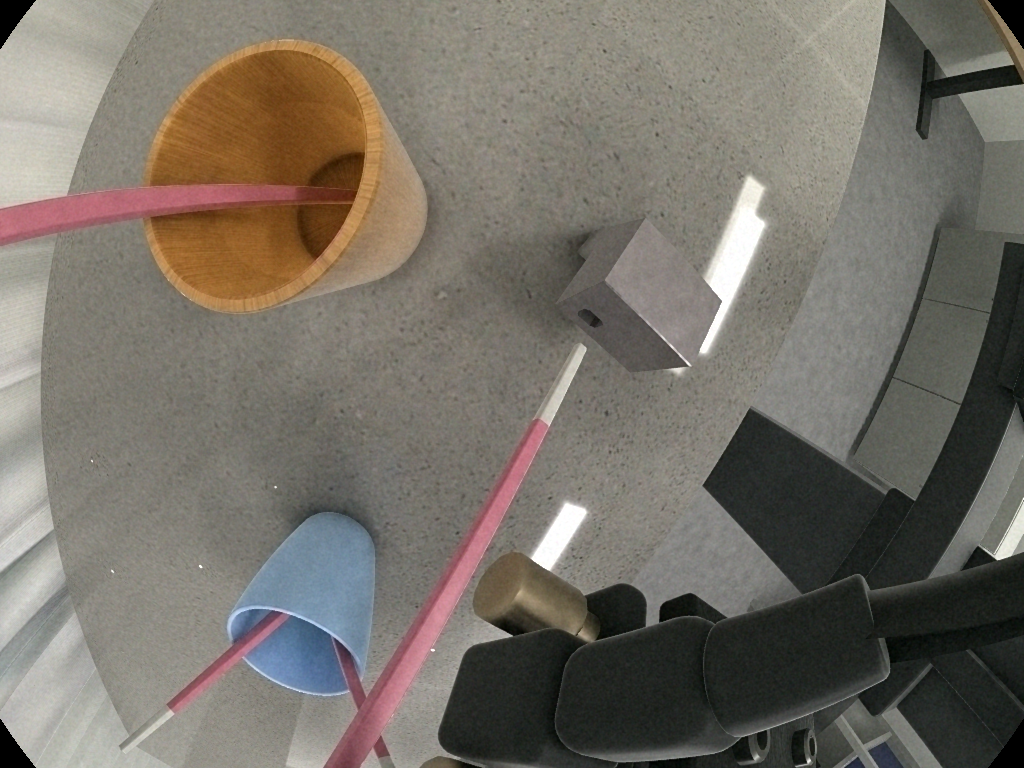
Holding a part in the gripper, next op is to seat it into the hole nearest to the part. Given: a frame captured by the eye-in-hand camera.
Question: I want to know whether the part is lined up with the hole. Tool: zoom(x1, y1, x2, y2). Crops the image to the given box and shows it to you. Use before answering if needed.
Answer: zoom(520, 280, 630, 390)
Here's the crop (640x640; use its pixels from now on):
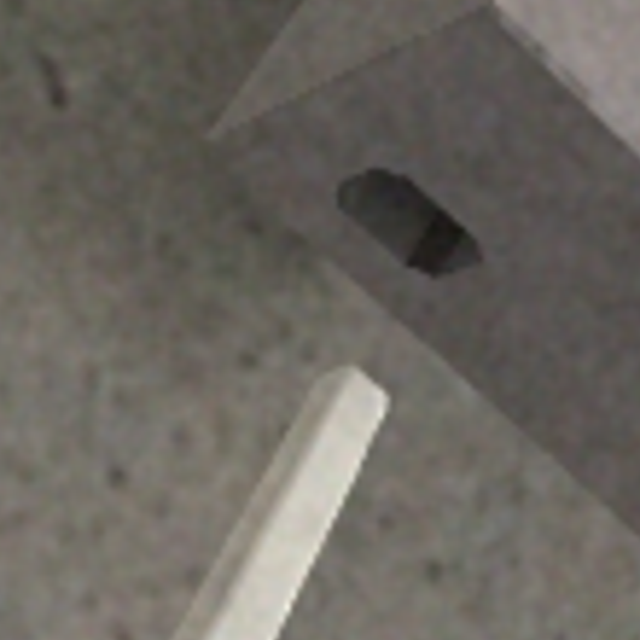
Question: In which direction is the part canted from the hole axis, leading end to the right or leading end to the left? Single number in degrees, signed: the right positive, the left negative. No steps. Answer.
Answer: -4
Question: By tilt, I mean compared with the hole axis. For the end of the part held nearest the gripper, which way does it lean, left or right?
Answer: right
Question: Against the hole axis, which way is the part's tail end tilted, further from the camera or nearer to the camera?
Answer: nearer
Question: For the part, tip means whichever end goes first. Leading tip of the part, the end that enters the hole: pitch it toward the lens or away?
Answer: Toward the lens
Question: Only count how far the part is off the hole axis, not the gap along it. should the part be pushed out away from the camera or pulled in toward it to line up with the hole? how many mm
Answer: pushed out away from the camera, 4 mm
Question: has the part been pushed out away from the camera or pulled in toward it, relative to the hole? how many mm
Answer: pulled in toward the camera, 4 mm
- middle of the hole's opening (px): (407, 223)
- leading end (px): (357, 383)
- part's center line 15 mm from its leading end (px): (276, 540)
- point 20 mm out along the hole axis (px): (269, 433)
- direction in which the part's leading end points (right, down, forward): [0.45, -0.75, 0.48]
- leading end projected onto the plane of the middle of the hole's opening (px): (457, 228)
